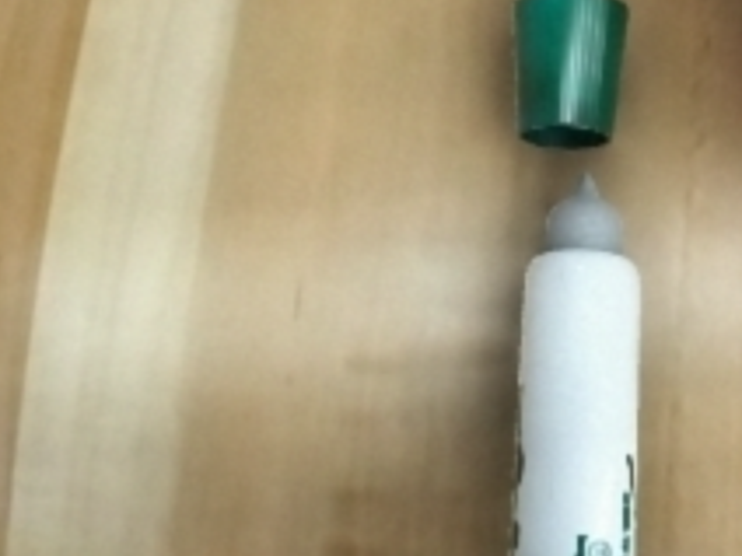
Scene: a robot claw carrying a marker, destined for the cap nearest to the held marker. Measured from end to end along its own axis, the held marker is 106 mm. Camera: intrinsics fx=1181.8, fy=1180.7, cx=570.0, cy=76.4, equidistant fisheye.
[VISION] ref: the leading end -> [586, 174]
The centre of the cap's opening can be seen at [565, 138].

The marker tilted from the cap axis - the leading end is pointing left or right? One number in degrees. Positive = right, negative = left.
0
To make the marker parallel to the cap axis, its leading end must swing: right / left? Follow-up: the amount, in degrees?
0°
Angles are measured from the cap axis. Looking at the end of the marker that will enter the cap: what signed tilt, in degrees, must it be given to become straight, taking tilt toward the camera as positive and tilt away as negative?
9°
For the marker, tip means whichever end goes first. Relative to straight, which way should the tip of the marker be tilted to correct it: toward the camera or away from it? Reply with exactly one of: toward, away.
toward
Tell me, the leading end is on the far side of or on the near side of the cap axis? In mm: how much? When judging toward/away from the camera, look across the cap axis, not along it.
Hard to tell from this view: somewhere between 4.0 mm to the near side and 6.0 mm to the far side. I'd look again from closer, or from another side.
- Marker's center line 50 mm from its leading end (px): [574, 494]
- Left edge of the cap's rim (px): [521, 136]
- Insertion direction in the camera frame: [0.04, -0.95, 0.30]
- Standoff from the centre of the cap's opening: 5.7 mm
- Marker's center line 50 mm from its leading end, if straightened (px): [573, 495]
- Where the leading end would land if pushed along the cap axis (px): [587, 138]
